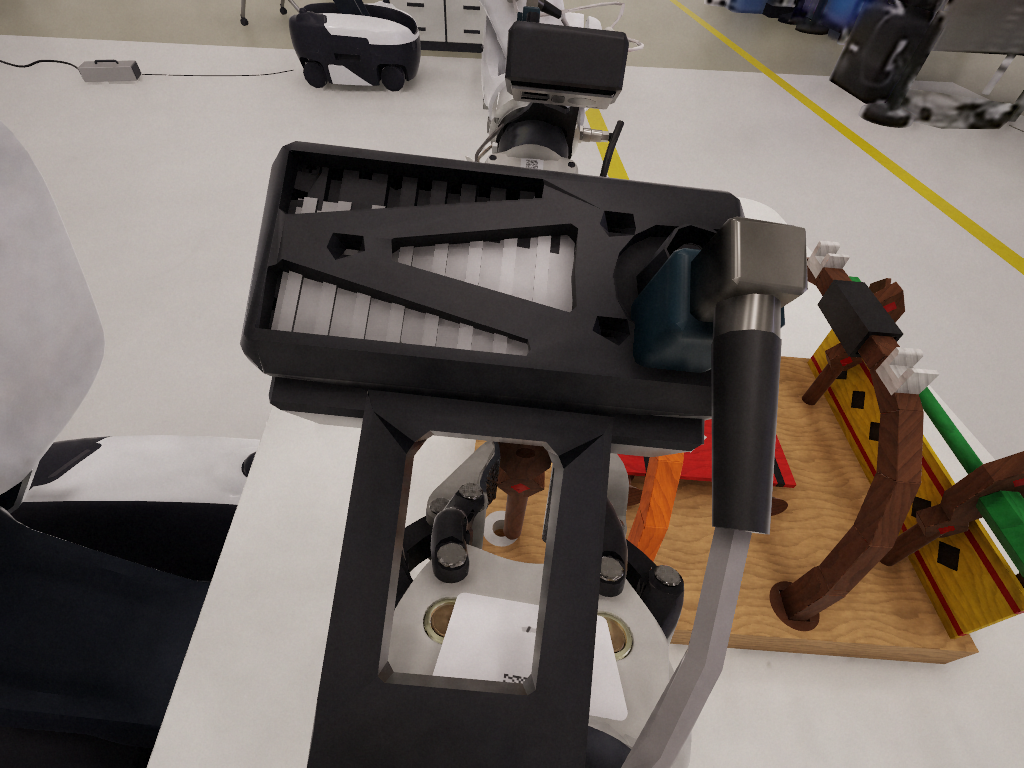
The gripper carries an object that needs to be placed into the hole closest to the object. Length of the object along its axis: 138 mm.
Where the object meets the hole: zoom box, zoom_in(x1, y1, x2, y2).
zoom_in(450, 490, 550, 590)
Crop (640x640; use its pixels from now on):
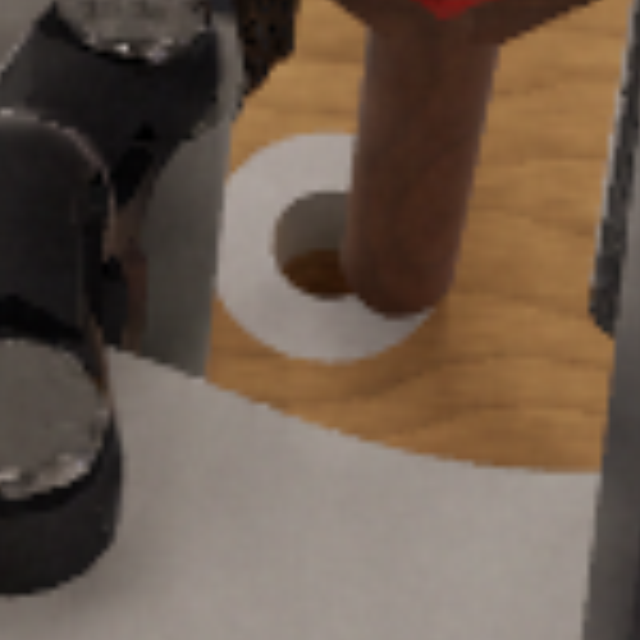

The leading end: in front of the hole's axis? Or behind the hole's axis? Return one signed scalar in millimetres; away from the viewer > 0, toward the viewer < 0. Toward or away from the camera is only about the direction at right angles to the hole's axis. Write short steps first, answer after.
Leading end at [396, 274], hole at [329, 244]
Gap along the axis ≈ 5.7 mm
Pushed straight in, it lands at [392, 300]
Its miss has a component of 48.3 px toward the viewer
Scale that way ≈ 9.66 px/mm
Offset = 48.3 / 9.66 = 5.0 mm
=> -5.0

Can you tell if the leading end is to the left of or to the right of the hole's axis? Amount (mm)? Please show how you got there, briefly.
Leading end at [396, 274], hole at [329, 244]
Gap along the axis ≈ 5.7 mm
Pushed straight in, it lands at [392, 300]
Its miss has a component of 69.9 px to the right
Scale that way ≈ 10.24 px/mm
Offset = 69.9 / 10.24 = 6.8 mm
=> right, 6.8 mm

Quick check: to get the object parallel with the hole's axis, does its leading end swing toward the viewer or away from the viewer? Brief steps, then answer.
Leading end at [396, 274]
50 mm back along its center line: [430, 56]
If it were straight, that would be at [433, 7]
The difference has a component of 47.6 px toward the viewer
At about 10.68 px/mm, that's 47.6 / 10.68 = 4.5 mm
Its rear end leans asin(4.5 / 50) = 5° that way, so its leading end points away from the viewer
=> toward
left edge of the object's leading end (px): [347, 268]
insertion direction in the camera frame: [-0.06, 0.68, 0.74]
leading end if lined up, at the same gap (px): [331, 217]
